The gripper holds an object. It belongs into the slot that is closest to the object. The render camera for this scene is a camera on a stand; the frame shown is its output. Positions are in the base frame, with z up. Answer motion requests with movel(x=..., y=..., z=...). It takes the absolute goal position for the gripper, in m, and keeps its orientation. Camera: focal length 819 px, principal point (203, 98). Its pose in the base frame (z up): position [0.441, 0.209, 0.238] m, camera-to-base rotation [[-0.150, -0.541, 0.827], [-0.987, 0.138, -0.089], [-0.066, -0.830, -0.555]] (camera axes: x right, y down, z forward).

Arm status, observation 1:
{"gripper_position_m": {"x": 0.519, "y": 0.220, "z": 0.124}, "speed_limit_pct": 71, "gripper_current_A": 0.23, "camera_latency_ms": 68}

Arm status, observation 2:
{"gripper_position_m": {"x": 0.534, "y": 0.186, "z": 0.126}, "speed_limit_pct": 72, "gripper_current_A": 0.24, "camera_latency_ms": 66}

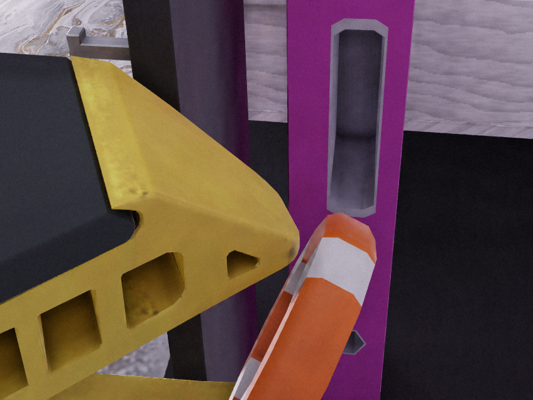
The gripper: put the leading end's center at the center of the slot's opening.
movel(x=0.563, y=0.172, z=0.133)
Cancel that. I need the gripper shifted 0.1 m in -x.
movel(x=0.434, y=0.186, z=0.126)
